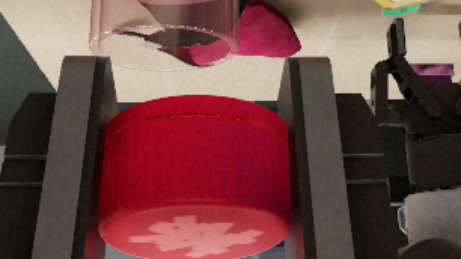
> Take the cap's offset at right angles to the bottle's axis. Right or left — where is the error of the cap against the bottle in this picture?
Right
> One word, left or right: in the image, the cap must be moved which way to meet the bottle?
left
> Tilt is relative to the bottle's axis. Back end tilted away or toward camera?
toward
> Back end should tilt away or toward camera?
away
